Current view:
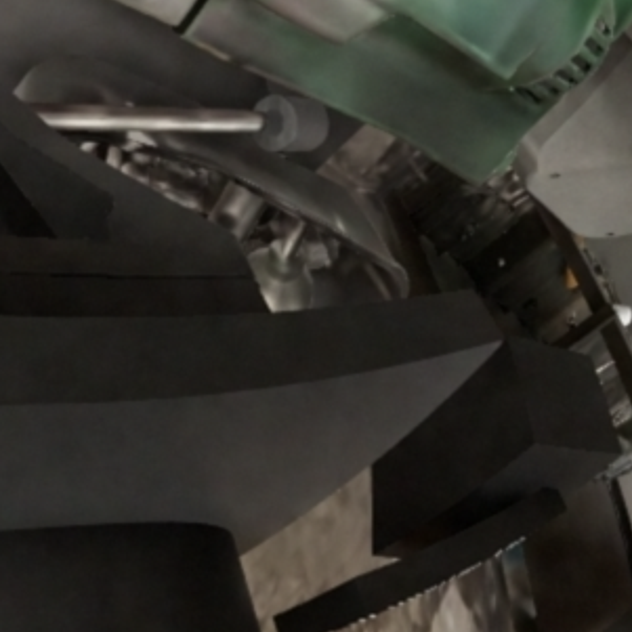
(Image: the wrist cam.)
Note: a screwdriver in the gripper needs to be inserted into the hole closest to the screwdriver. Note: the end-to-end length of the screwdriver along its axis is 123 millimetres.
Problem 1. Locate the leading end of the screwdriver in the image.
(264, 121)
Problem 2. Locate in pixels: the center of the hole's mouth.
(272, 123)
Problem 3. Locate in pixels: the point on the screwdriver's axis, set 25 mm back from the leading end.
(186, 119)
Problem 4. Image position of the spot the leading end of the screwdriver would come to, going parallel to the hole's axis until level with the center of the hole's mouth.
(271, 121)
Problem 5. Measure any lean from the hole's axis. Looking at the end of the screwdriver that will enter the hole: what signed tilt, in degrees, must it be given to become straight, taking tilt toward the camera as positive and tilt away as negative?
-20°
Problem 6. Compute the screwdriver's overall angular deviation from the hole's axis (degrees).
20
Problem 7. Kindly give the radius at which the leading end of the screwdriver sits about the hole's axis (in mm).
0.6
